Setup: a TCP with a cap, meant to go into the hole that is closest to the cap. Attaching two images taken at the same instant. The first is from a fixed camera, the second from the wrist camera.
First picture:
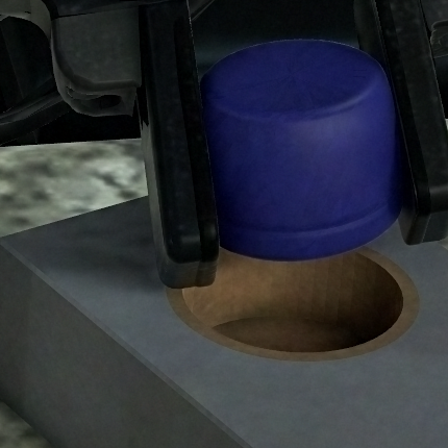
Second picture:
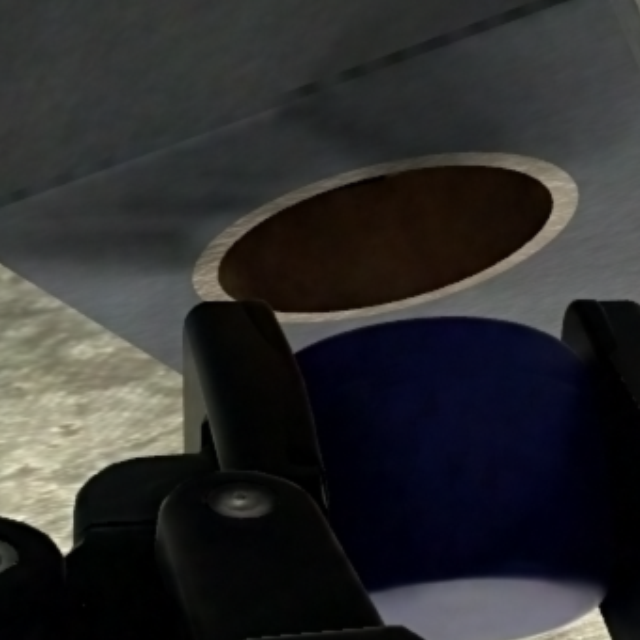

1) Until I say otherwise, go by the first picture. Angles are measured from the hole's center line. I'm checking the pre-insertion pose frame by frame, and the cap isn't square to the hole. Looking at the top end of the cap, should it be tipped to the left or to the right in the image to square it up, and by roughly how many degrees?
To the right, about 8°
